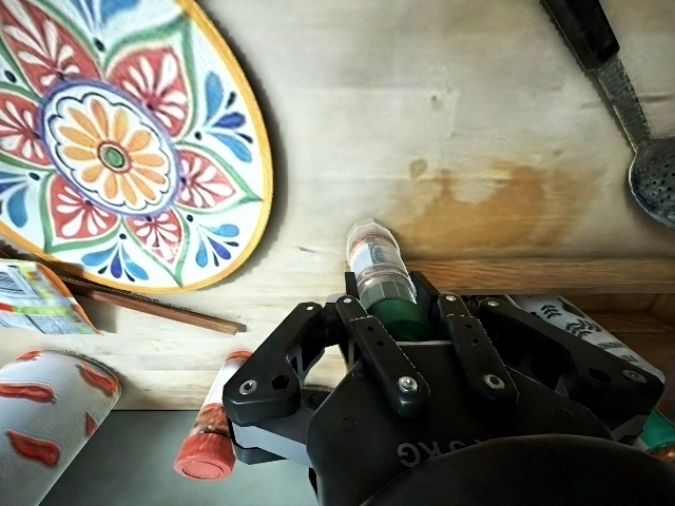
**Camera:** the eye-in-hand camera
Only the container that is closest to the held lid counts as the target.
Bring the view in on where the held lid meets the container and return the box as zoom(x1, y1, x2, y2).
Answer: zoom(320, 270, 430, 380)
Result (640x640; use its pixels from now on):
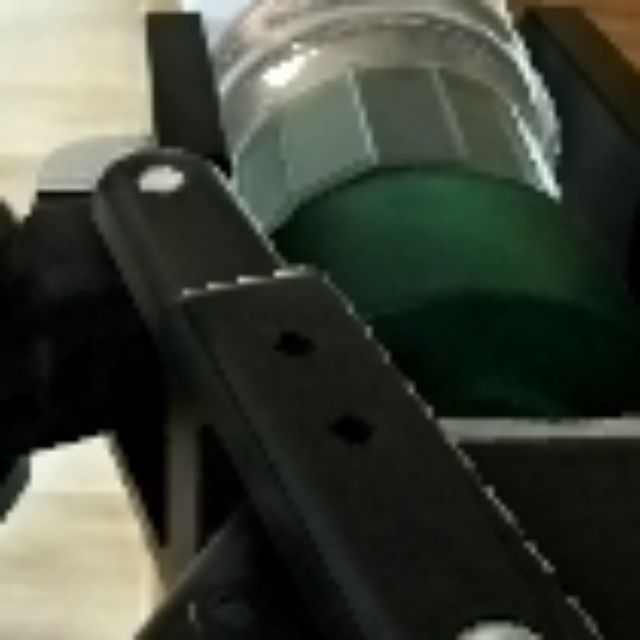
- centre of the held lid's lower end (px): (419,320)
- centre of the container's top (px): (409,282)
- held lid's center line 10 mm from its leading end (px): (440,402)
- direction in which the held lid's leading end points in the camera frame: [0.00, -0.50, 0.87]
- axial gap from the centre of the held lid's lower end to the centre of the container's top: 2.9 mm
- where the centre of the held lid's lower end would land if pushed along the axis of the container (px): (412,299)
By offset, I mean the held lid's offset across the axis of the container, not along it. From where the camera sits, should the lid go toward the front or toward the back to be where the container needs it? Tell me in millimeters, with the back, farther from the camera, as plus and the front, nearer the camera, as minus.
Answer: -2.3 mm
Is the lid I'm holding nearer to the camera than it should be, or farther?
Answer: It's farther than it should be.
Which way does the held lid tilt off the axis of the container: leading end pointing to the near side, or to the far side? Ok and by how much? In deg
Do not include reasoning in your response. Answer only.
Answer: near side, 1°
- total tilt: 1°
